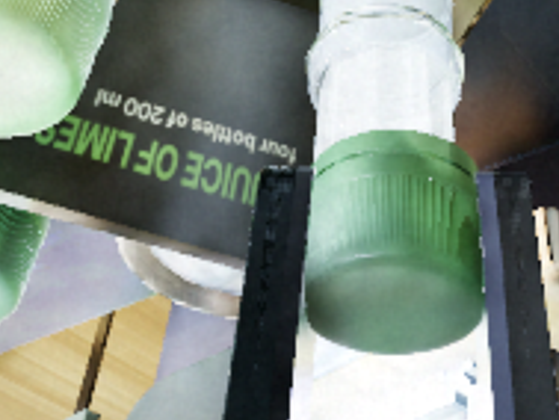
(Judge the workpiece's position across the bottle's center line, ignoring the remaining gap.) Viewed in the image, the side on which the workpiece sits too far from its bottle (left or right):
Right
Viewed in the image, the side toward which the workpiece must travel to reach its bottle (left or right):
Left
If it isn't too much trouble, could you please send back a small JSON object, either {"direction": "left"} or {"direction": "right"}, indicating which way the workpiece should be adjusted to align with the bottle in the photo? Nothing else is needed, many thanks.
{"direction": "left"}
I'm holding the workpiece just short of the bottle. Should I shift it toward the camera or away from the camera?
I should shift it toward the camera.
